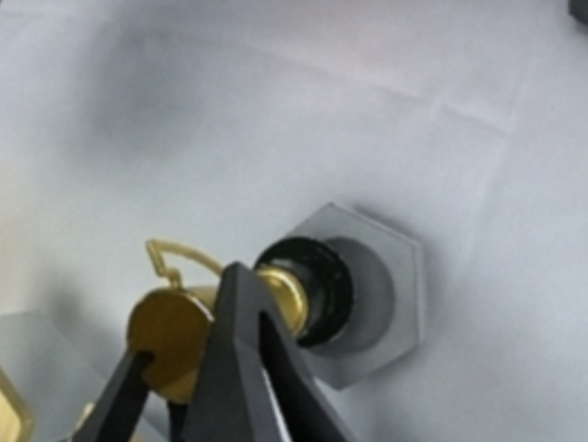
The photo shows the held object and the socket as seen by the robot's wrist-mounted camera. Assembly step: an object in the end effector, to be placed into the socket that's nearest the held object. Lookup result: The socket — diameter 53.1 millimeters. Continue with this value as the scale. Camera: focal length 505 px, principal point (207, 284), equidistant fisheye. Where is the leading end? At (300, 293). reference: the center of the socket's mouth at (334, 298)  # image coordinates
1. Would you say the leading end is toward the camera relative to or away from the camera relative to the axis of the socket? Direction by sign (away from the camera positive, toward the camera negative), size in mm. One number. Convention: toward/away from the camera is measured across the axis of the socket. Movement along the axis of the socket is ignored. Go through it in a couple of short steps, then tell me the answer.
Leading end at (300, 293), socket at (334, 298)
Gap along the axis ≈ 6.9 mm
Pushed straight in, it lands at (305, 291)
Its miss has a component of 26.5 px away from the camera
Scale that way ≈ 2.16 px/mm
Offset = 26.5 / 2.16 = 12.3 mm
=> 12.3

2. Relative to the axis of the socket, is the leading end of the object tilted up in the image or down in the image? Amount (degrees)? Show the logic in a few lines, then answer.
Leading end at (300, 293)
50 mm back along its center line: (248, 315)
If it were straight, that would be at (246, 304)
The difference has a component of 10.7 px down in the image
At about 2.97 px/mm, that's 10.7 / 2.97 = 3.6 mm
Its rear end leans asin(3.6 / 50) = 4° that way, so its leading end points up in the image
=> up, 4 degrees

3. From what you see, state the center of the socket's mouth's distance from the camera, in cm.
21.8 cm

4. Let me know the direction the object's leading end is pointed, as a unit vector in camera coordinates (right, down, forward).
[0.51, -0.13, 0.85]

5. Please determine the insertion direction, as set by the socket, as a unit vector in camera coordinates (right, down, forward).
[0.53, -0.06, 0.85]
